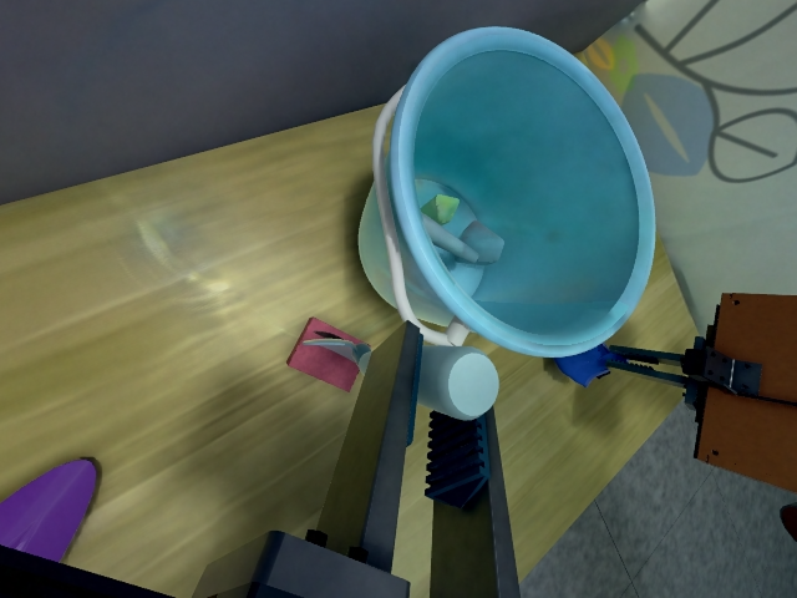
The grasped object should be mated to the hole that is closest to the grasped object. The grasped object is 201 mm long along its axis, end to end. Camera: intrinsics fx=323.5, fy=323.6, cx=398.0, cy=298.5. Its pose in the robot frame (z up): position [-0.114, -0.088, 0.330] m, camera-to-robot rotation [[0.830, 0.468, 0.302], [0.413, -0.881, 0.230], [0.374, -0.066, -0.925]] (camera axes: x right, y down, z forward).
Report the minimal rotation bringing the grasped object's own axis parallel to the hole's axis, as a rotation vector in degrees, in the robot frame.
[4, 0, 0]

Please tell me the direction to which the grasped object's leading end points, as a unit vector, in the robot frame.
[0.01, -0.07, -1.00]

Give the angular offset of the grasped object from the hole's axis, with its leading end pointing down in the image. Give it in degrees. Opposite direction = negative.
4

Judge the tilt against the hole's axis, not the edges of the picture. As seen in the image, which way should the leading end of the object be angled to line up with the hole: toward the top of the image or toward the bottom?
top

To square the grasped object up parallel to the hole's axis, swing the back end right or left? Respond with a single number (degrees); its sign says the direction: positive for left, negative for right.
1

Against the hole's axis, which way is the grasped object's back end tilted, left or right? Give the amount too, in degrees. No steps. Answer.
right, 1 degree

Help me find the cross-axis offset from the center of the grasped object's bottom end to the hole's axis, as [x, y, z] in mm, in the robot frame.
[1.2, 10.3, 0.0]

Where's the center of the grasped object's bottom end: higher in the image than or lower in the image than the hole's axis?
lower

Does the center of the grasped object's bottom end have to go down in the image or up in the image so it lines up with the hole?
up

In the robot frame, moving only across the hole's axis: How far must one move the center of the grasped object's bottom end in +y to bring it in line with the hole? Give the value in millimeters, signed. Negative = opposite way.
10.3

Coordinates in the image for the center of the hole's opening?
(336,339)

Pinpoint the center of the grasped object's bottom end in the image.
(334,350)

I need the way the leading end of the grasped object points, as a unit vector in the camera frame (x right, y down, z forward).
[-0.40, 0.13, 0.91]

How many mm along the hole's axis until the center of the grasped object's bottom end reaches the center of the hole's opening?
Can't tell exactly from nearly end-on: about 7 to 39 mm. A look from the side would settle it.

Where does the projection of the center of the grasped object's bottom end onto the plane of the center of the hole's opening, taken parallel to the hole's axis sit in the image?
(330,349)

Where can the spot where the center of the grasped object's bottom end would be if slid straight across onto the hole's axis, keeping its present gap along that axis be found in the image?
(341,340)

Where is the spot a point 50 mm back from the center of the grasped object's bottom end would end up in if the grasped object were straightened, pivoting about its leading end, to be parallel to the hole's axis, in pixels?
(347,356)
